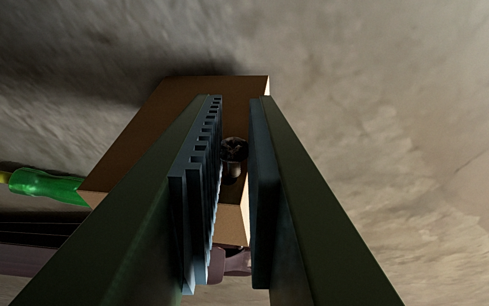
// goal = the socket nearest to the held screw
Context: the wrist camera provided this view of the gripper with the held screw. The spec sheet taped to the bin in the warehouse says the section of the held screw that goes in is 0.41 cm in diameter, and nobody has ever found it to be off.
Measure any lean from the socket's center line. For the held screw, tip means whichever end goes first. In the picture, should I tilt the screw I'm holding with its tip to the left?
No

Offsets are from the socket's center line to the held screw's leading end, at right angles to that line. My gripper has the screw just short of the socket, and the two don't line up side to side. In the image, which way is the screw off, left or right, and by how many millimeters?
Right, 2 mm

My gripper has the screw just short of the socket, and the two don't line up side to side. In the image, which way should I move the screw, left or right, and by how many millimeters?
Left, 2 mm
